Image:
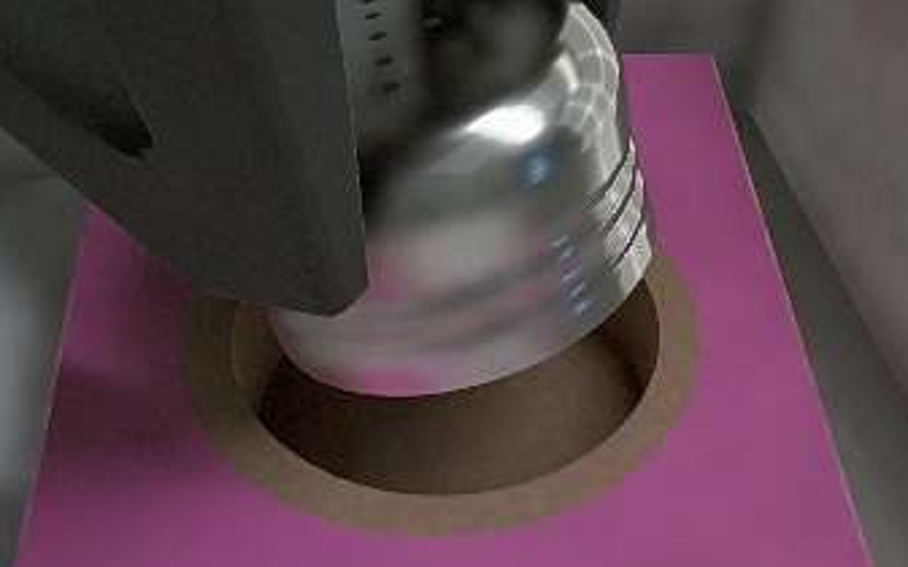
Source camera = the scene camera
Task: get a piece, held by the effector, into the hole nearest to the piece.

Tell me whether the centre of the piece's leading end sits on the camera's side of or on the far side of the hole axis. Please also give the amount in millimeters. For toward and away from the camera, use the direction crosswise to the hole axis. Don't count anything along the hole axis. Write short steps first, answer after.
Leading end at (467, 261), hole at (453, 324)
Gap along the axis ≈ 6.7 mm
Pushed straight in, it lands at (470, 314)
Its miss has a component of 9.1 px away from the camera
Scale that way ≈ 8.17 px/mm
Offset = 9.1 / 8.17 = 1.1 mm
Answer: 1.1 mm to the far side

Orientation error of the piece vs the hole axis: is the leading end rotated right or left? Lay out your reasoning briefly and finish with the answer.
Leading end at (467, 261)
20 mm back along its center line: (385, 52)
If it were straight, that would be at (458, 68)
The difference has a component of 73.3 px left
At about 13.93 px/mm, that's 73.3 / 13.93 = 5.3 mm
Its tail end leans asin(5.3 / 20) = 15° that way, so its leading end points right
Answer: Right

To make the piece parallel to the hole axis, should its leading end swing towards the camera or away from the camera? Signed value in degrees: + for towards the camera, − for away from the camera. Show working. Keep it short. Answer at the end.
If it were straight, the piece would be seen about 45° from end-on
It's seen about 56° from end-on
Its tail end leans 56 - 45 = 11° away from the camera, so its leading end points towards the camera
Answer: -11
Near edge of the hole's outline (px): (461, 495)
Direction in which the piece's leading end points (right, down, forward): [0.15, 0.73, 0.67]
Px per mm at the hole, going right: 11.5
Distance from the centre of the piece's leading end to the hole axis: 1.9 mm
